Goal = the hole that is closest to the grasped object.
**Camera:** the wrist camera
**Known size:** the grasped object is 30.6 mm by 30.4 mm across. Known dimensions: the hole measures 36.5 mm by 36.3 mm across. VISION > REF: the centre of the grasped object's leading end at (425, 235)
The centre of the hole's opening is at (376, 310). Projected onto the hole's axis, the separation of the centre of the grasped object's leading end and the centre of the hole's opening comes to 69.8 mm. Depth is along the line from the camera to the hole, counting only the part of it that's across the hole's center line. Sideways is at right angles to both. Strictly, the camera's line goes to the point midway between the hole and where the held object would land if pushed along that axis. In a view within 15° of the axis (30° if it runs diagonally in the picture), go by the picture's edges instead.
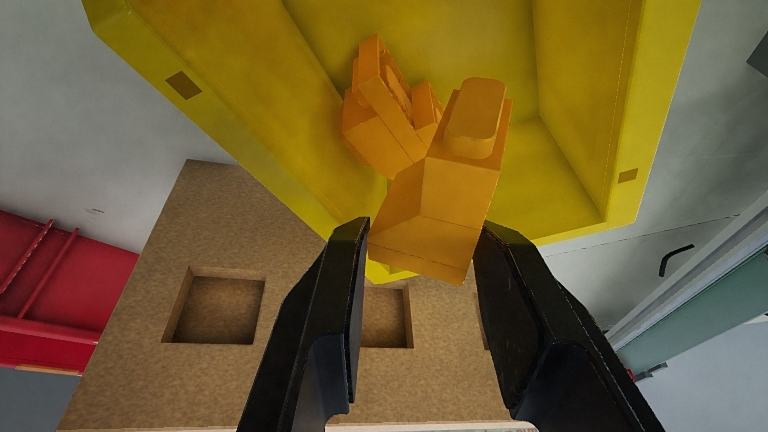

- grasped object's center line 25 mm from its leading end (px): (432, 182)
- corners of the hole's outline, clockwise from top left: (341, 275), (407, 280), (414, 348), (338, 346)
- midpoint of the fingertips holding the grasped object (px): (419, 222)
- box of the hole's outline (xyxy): [338, 275, 414, 348]
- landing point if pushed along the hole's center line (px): (381, 312)
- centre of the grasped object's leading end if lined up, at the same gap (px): (417, 233)
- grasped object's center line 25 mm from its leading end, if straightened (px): (454, 186)
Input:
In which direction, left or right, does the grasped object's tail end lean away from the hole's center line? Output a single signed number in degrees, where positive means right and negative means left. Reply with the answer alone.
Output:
-13.5
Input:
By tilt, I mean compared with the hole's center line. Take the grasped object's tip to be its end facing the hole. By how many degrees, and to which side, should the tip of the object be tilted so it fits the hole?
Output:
13.5° to the left
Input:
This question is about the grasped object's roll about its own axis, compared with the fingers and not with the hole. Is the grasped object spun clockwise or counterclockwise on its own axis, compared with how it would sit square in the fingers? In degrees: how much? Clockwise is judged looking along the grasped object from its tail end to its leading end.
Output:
18.3° clockwise
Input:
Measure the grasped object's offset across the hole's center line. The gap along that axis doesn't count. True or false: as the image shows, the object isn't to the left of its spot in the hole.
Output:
True
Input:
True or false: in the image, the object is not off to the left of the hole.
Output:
True
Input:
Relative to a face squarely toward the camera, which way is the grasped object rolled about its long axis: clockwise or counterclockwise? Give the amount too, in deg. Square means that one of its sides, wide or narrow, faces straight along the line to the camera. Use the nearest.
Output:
8.9° clockwise
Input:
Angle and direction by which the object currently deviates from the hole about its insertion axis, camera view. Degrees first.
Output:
22.1° clockwise
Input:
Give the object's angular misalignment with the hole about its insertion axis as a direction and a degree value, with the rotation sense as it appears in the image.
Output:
clockwise 22.1 deg
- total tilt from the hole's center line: 14.1°
